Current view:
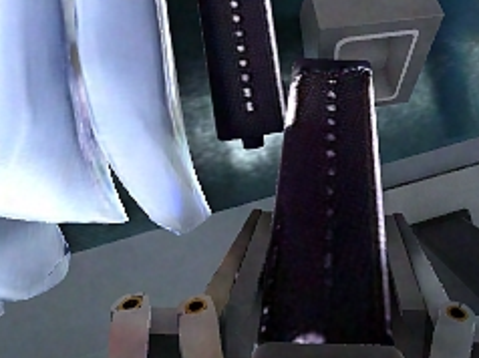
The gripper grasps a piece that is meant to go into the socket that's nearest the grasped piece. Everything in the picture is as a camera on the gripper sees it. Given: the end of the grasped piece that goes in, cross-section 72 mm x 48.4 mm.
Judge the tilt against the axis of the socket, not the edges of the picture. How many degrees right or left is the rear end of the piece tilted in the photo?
10° left.
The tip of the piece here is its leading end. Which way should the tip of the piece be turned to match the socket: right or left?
Left
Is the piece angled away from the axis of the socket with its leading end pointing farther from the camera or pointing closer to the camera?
Farther
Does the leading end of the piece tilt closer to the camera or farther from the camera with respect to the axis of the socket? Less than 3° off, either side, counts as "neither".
Farther
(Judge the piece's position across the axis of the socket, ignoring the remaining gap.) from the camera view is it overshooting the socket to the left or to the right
to the left
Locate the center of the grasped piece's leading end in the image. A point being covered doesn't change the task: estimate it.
(330, 97)
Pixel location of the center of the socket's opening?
(370, 72)
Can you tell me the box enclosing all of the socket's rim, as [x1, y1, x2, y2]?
[333, 33, 415, 105]
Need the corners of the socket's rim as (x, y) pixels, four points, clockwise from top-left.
(339, 42), (415, 33), (393, 96), (333, 105)
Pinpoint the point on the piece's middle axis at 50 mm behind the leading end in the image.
(328, 159)
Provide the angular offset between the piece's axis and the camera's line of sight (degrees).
47°
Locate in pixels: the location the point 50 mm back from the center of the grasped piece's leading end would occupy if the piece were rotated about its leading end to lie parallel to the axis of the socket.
(347, 165)
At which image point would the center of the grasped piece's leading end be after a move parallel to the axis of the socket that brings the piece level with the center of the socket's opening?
(326, 82)
